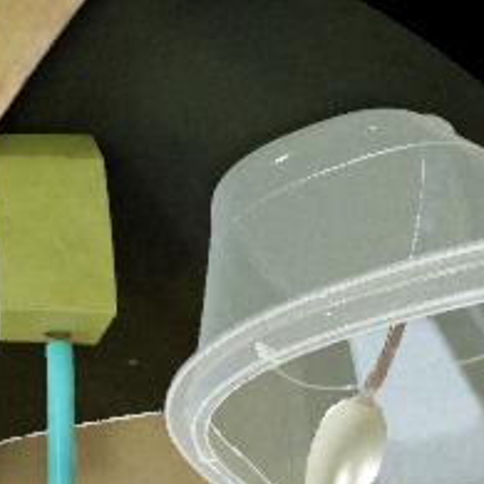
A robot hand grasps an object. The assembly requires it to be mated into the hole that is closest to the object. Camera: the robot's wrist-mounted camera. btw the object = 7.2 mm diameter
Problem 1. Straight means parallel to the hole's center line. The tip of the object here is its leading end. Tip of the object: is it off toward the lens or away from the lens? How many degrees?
Away from the lens, 9°

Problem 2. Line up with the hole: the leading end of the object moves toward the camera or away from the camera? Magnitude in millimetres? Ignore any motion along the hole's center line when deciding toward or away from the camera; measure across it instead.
Unclear from this view: probably between 0.0 mm and 11.0 mm away. I'd look again from closer, or from another side.
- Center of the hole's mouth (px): (58, 334)
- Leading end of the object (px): (59, 343)
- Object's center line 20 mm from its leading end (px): (61, 406)
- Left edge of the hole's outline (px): (44, 334)
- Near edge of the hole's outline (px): (58, 330)
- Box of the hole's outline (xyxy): [44, 330, 72, 338]
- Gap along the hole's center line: 3.8 mm
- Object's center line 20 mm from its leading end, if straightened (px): (61, 409)
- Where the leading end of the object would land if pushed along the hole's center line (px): (58, 332)
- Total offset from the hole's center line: 2.5 mm
